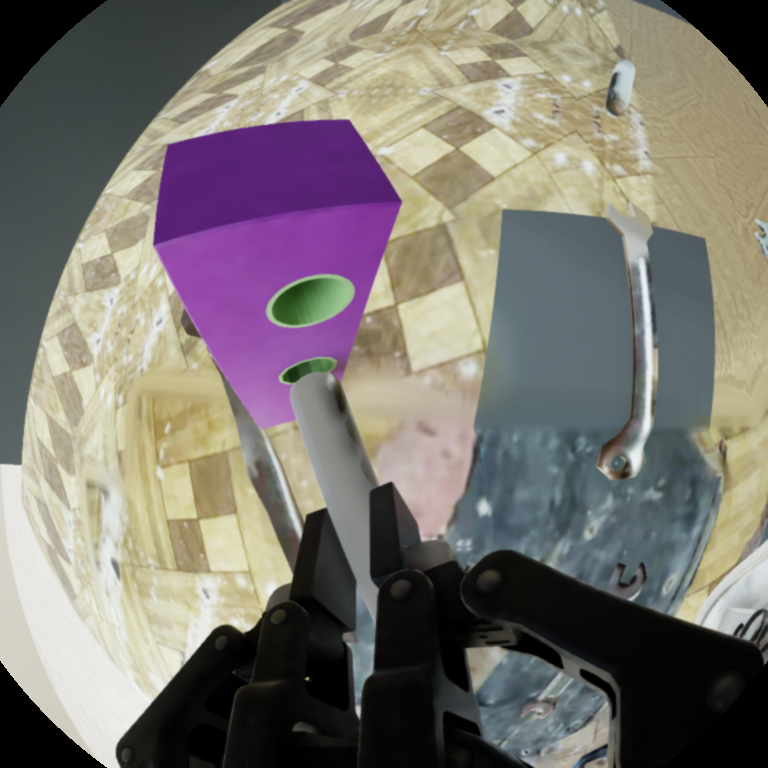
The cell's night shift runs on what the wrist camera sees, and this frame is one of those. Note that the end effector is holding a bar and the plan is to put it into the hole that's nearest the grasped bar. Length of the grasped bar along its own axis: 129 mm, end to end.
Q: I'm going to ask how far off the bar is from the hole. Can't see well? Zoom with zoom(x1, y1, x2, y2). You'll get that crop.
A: zoom(220, 340, 440, 560)
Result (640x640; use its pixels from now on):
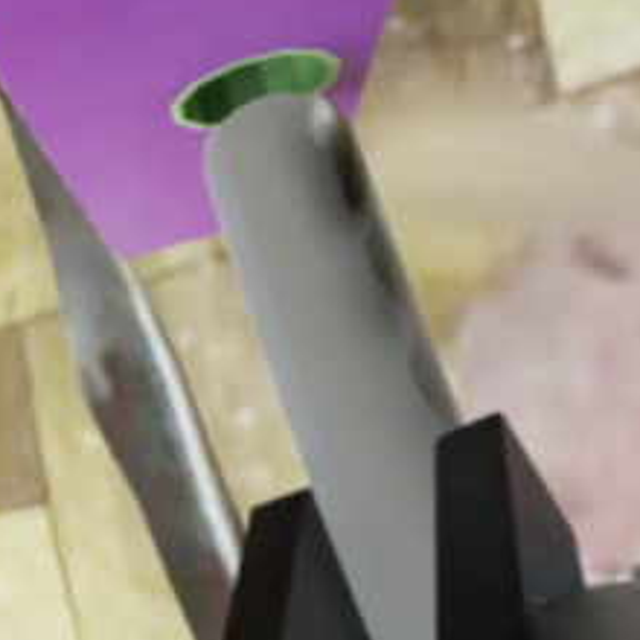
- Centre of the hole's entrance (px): (256, 91)
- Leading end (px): (263, 106)
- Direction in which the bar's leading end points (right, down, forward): [-0.36, -0.89, 0.28]
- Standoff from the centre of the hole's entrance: 2.3 mm
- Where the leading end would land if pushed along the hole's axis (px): (258, 89)
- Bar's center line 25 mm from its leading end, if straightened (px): (322, 291)

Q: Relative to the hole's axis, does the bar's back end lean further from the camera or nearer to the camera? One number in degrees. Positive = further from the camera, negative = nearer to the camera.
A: -3

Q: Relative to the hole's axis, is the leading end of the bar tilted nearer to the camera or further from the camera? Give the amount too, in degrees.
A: 3 deg further

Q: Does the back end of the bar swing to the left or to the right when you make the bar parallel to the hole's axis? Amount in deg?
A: 1 deg left

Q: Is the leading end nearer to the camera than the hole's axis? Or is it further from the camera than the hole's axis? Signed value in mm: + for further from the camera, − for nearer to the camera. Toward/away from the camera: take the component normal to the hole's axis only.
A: -0.4
